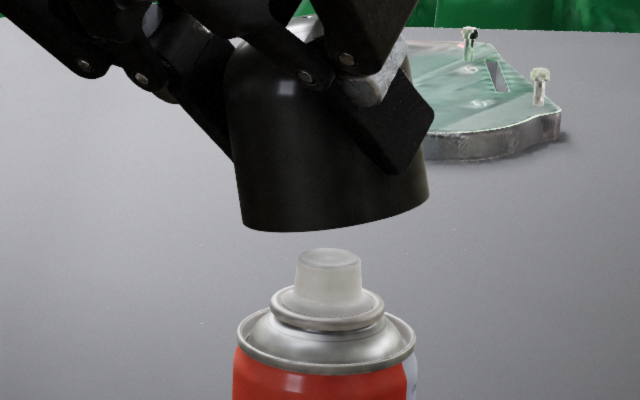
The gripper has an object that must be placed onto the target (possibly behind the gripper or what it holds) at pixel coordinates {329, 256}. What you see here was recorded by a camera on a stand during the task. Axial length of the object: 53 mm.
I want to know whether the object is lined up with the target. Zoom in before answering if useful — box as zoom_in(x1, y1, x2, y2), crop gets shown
zoom_in(210, 80, 490, 360)
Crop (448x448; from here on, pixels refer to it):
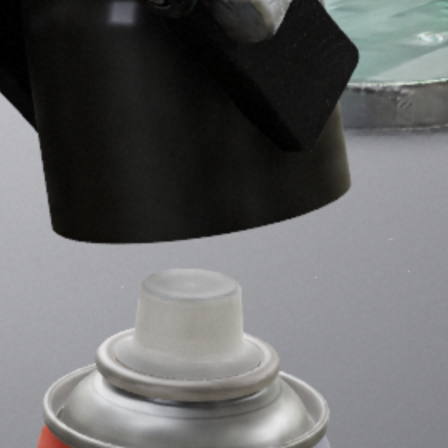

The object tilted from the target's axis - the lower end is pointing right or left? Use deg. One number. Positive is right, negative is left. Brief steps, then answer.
Lower end at (201, 204)
20 mm back along its center line: (184, 91)
If it were straight, that would be at (205, 92)
The difference has a component of 21.2 px left
At about 5.87 px/mm, that's 21.2 / 5.87 = 3.6 mm
Its top leans asin(3.6 / 20) = 10° that way, so its lower end points right
=> 10

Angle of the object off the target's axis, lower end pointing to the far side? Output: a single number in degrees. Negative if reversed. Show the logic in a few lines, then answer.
If it were straight, the object would be seen about 73° from end-on
It's seen about 78° from end-on
Its top leans 78 - 73 = 5° to the far side, so its lower end points to the near side
=> -5

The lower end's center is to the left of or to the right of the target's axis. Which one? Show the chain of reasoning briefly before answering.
Lower end at (201, 204), target at (191, 282)
Gap along the axis ≈ 14.6 mm
Pushed straight on, it lands at (198, 285)
Its miss has a component of 7.5 px right
Scale that way ≈ 5.77 px/mm
Offset = 7.5 / 5.77 = 1.3 mm
=> Right
